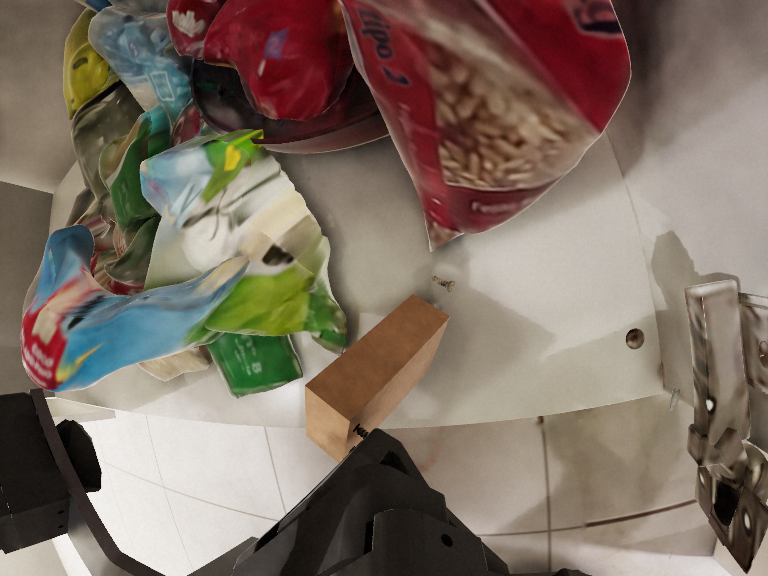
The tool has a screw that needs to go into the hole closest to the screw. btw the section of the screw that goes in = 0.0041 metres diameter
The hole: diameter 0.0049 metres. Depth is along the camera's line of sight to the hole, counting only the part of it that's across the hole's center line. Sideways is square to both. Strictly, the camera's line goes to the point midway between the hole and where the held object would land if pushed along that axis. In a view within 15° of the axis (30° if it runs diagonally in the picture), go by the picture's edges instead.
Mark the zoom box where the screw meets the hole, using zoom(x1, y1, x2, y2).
zoom(320, 380, 420, 480)
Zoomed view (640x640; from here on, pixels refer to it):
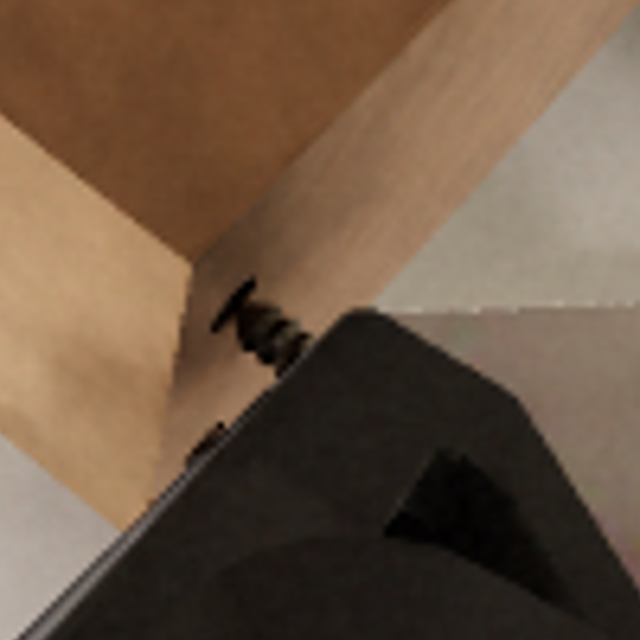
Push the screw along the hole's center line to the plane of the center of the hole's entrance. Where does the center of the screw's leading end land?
(237, 309)
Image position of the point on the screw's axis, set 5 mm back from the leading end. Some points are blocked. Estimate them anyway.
(294, 354)
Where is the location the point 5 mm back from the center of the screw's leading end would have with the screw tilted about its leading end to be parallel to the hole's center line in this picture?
(296, 353)
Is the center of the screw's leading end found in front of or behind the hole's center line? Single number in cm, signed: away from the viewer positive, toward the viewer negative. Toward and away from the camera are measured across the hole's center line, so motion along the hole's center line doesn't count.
+0.16
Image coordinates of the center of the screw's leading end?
(239, 310)
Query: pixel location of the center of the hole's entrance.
(234, 305)
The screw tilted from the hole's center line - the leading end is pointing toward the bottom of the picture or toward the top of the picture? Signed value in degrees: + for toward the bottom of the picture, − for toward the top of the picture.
-1
